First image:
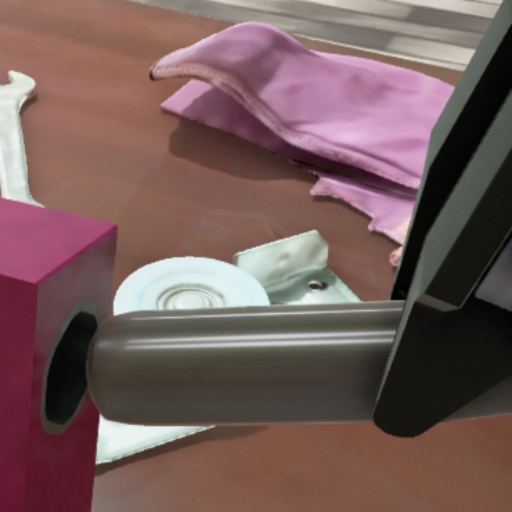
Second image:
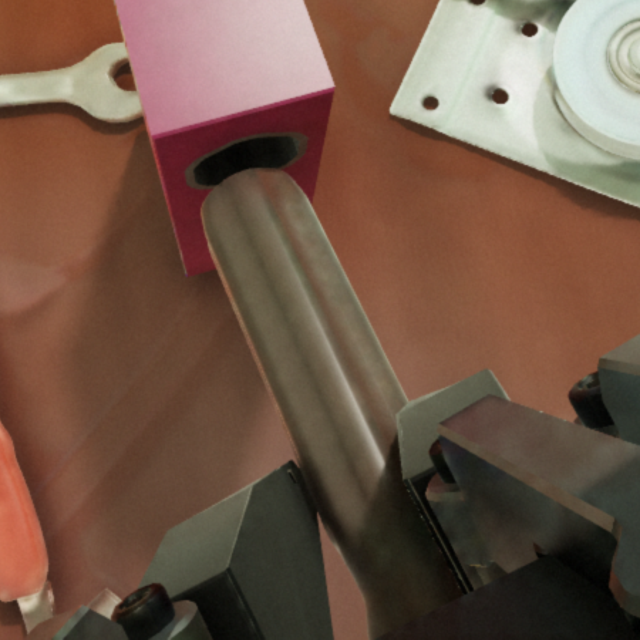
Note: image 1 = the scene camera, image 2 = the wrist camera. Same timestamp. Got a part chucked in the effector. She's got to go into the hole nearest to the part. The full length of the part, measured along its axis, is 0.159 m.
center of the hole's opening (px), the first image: (72, 368)
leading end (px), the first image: (97, 370)
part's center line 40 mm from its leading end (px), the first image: (322, 364)
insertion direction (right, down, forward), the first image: [-0.91, -0.21, 0.34]
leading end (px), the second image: (242, 189)
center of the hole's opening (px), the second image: (246, 161)
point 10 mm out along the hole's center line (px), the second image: (261, 209)
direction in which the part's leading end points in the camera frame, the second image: [-0.34, -0.69, 0.64]
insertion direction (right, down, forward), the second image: [-0.27, -0.87, 0.41]
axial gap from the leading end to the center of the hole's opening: 6 mm
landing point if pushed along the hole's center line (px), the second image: (233, 160)
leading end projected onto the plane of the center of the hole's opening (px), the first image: (67, 361)
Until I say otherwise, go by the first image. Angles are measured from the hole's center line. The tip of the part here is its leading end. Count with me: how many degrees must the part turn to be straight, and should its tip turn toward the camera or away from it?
4 degrees, toward the camera.
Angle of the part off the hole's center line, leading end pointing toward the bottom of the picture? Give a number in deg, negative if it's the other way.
16
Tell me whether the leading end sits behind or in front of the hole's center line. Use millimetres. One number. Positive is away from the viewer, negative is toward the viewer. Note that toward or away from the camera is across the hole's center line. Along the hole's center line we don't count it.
-4
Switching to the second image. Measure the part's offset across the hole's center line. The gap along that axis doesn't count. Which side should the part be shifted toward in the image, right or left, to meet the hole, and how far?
Right, 2 mm
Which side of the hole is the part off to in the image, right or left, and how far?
Left, 2 mm
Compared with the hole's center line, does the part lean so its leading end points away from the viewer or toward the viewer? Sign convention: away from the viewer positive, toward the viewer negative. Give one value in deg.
16
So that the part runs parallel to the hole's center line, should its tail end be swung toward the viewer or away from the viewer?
away
